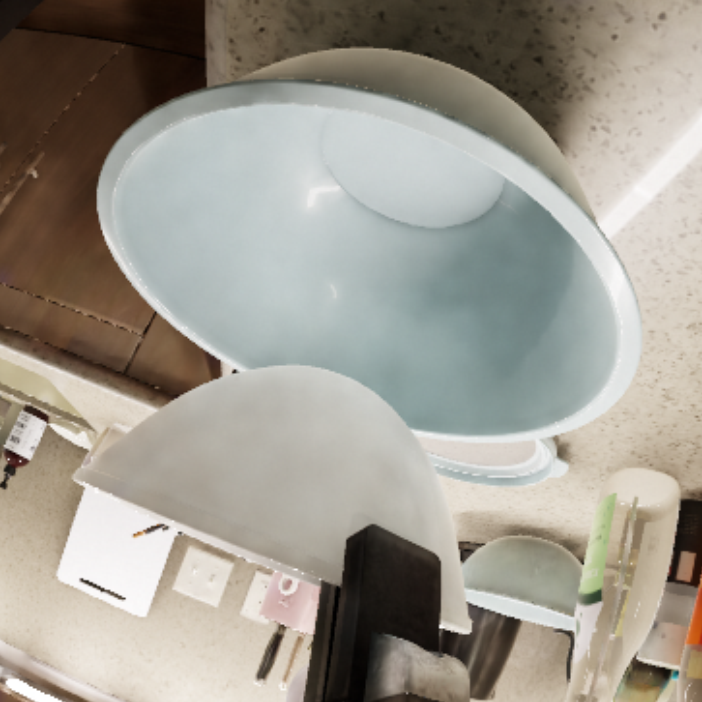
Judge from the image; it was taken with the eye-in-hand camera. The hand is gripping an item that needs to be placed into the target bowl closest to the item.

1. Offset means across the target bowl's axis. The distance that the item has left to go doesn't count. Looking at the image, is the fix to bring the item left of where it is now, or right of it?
The fix is to bring it left.
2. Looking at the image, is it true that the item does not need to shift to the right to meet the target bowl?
Yes
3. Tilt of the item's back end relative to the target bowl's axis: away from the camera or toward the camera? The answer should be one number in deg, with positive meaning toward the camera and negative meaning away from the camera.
-0.7
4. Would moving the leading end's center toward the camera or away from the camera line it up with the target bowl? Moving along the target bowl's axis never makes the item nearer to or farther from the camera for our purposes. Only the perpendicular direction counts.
Toward
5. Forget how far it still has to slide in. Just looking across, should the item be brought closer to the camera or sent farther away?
closer
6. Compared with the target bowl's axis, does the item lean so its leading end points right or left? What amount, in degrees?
Right, 0.3°
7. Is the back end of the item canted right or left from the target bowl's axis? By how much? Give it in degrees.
Left, 0.3°
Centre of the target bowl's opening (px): (351, 317)
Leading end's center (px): (335, 390)
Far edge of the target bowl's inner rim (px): (321, 398)
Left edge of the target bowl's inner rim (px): (122, 237)
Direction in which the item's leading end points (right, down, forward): [0.35, -0.90, 0.26]
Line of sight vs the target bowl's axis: 61.5°
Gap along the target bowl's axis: 22.2 mm
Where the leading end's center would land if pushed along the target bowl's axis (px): (356, 334)
